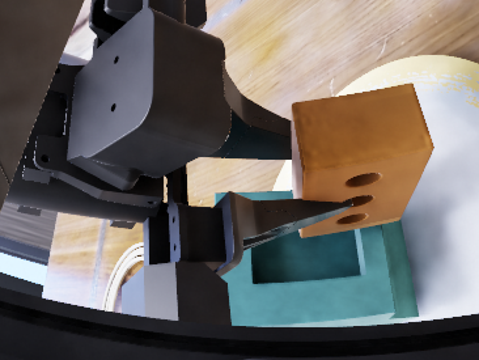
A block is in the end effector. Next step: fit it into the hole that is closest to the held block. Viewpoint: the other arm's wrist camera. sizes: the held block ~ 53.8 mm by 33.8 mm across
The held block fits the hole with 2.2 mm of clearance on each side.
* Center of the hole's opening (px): [306, 248]
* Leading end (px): [345, 203]
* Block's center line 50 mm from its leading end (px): [352, 170]
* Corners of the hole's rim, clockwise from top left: [249, 220], [357, 212], [366, 274], [252, 284]
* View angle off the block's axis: 20°
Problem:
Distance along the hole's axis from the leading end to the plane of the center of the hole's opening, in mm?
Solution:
Can't tell exactly from this far: roughly 0 to 30 mm. A closer look would settle it.
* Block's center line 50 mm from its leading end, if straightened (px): [356, 168]
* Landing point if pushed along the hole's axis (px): [344, 205]
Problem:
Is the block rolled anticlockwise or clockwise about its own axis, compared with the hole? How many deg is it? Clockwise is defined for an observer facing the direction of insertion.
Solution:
Anticlockwise, 4°
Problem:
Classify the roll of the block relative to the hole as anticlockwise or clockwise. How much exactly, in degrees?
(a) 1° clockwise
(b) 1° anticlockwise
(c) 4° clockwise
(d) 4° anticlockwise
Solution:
d
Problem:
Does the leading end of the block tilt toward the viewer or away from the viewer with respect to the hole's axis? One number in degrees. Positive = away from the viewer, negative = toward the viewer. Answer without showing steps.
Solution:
2
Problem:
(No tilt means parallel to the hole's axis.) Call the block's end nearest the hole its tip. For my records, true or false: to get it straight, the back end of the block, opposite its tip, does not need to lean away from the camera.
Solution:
False
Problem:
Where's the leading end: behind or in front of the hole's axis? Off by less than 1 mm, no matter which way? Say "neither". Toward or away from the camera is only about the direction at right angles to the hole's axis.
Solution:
Behind
